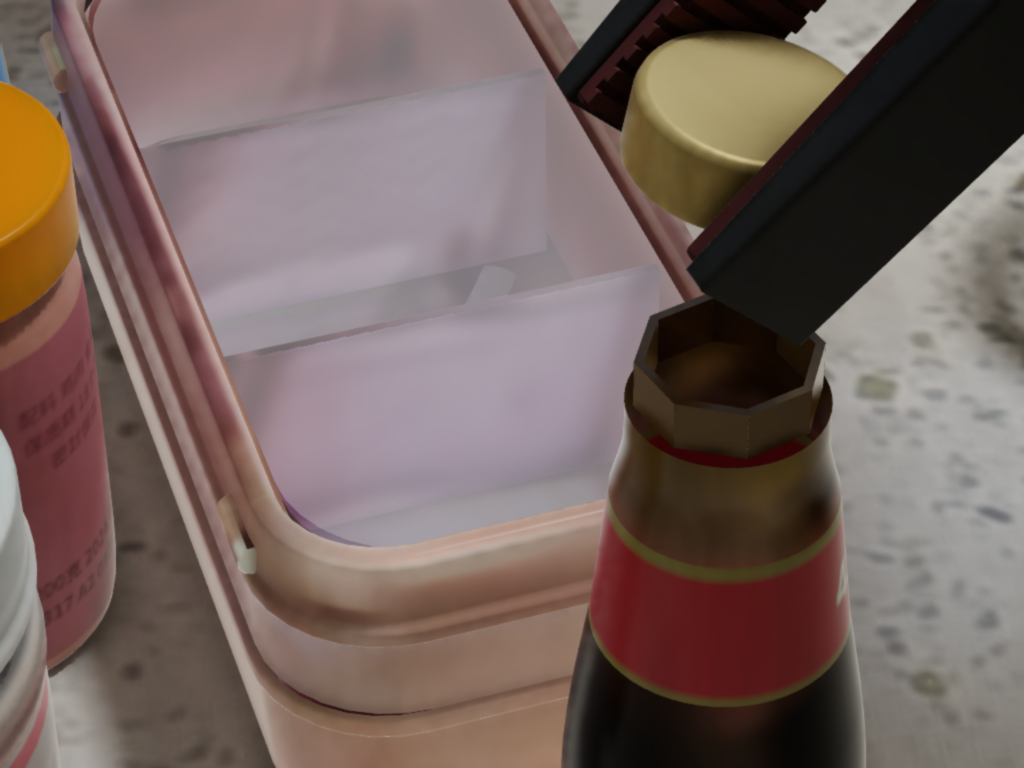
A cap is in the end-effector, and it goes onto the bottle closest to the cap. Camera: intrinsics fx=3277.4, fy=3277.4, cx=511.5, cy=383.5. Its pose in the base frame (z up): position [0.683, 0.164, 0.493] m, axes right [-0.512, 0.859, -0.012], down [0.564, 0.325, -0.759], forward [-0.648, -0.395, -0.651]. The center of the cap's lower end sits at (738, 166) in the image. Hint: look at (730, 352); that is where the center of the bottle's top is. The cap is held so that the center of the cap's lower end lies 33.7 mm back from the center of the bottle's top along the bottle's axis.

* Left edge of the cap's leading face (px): (618, 145)
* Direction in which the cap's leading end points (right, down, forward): [-0.16, 0.76, 0.64]
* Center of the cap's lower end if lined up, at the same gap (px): (737, 165)
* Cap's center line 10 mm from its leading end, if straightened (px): (740, 107)
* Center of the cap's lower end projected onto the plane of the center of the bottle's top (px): (730, 353)
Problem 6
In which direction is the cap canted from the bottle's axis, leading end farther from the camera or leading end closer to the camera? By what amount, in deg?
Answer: Closer, 1°
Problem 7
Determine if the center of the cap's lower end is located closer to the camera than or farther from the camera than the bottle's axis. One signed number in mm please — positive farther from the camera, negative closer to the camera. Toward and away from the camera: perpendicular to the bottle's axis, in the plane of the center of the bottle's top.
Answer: -0.3
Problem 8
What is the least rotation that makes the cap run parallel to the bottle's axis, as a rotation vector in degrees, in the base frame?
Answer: [8, 5, 0]
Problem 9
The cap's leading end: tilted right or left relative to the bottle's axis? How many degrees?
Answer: Left, 10°
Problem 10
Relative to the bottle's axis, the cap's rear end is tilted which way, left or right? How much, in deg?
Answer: Right, 10°
